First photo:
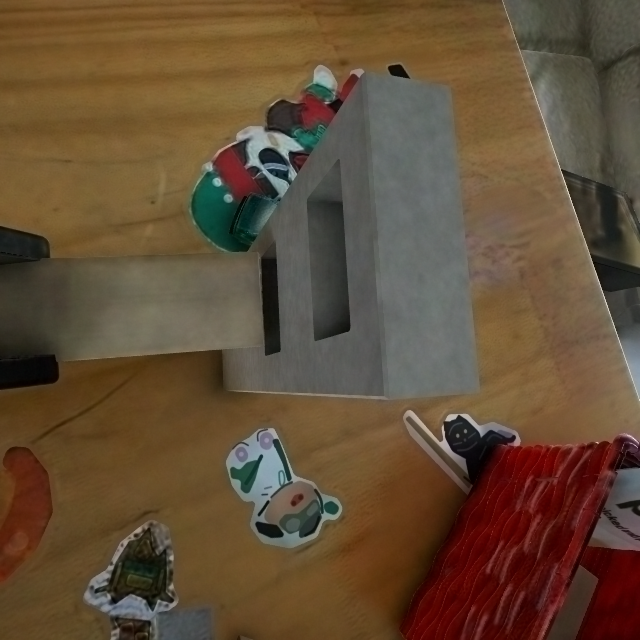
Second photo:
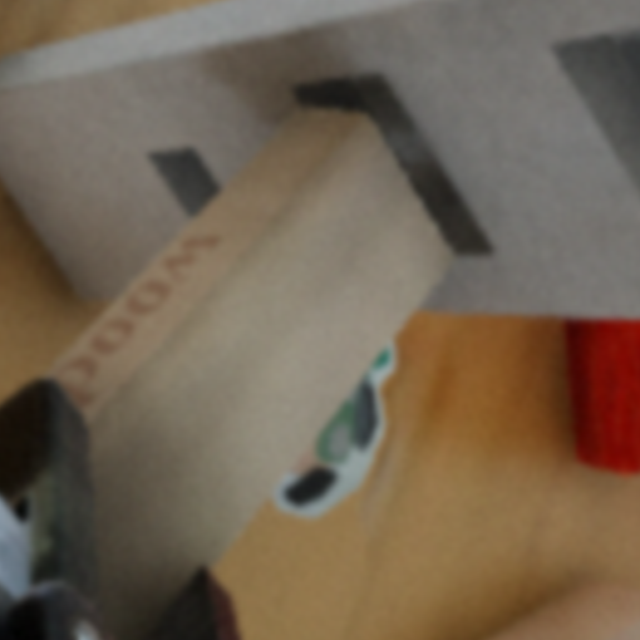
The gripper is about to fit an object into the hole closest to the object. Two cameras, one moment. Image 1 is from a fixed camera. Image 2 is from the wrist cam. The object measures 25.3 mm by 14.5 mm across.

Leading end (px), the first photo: [259, 300]
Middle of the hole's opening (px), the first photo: [270, 300]
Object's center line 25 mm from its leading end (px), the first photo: [166, 305]
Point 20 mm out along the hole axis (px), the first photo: [196, 300]
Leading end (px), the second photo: [377, 180]
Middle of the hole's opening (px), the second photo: [389, 167]
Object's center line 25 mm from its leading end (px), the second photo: [261, 314]
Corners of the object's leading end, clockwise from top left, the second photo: [300, 104], [369, 111], [458, 259], [385, 243]
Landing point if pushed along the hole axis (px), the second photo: [388, 167]
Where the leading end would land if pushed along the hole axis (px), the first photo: [270, 300]

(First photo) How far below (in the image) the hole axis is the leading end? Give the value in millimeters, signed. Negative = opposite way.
-0.1

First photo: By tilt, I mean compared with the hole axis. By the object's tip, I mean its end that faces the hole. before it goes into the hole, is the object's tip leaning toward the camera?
yes

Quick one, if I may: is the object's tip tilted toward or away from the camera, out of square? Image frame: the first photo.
Toward

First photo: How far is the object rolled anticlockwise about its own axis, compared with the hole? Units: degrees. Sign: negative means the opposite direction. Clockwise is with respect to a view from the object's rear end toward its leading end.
-6

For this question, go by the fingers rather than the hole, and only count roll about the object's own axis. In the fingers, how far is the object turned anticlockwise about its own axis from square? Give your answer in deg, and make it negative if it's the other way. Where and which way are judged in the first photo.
-4

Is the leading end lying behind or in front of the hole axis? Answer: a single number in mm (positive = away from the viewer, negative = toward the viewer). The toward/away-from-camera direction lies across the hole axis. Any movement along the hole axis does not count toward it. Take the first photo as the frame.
+0.1
